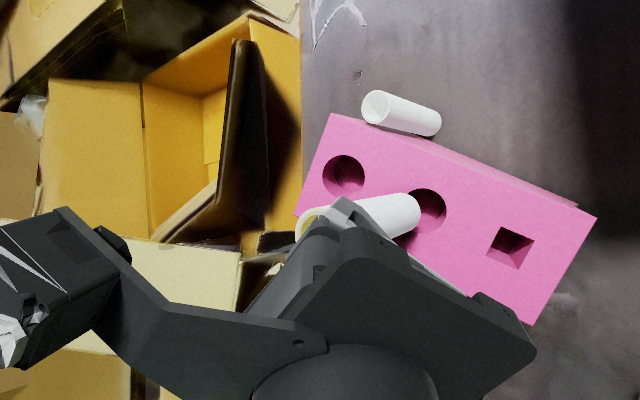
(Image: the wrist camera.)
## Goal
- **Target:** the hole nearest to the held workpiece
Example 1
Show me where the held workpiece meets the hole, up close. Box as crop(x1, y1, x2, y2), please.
crop(310, 120, 470, 280)
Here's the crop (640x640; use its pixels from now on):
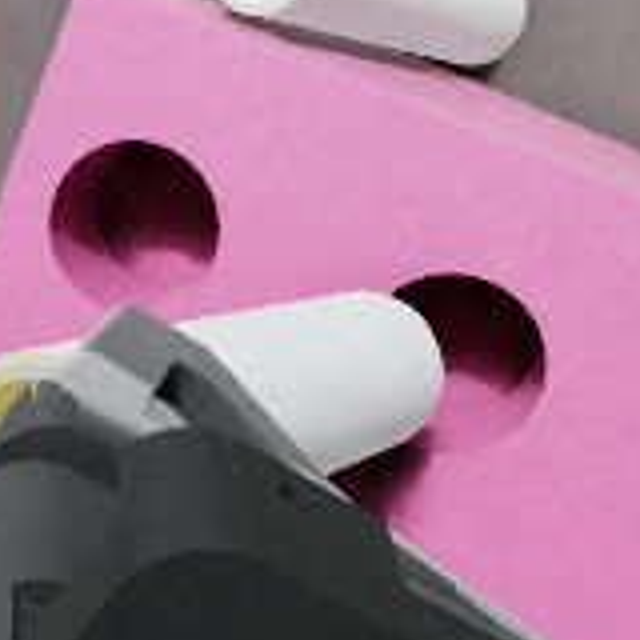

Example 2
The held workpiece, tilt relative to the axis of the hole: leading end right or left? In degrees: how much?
right, 16 degrees

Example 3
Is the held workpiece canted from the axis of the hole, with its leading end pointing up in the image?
no

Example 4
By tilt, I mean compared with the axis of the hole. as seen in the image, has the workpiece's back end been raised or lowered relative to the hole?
it's been raised.

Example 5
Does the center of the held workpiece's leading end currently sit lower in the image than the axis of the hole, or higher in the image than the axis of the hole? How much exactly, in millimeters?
0.0 mm

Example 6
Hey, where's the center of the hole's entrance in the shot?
(450, 363)

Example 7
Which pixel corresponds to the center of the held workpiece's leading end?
(364, 370)

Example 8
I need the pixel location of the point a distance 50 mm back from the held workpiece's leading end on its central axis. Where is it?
(246, 405)

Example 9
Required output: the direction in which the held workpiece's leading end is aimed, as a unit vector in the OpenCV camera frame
[0.54, -0.08, 0.84]

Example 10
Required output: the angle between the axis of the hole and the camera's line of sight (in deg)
11 degrees

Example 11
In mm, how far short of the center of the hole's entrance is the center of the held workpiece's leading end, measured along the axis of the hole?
Unclear when looking along the axis: probably 0 to 21 mm. A side view would settle it.

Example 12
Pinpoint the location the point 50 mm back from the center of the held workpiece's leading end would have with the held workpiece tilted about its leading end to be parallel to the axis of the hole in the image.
(336, 433)

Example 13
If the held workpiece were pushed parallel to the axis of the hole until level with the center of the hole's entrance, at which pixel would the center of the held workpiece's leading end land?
(369, 359)

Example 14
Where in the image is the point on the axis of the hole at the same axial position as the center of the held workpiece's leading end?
(448, 375)
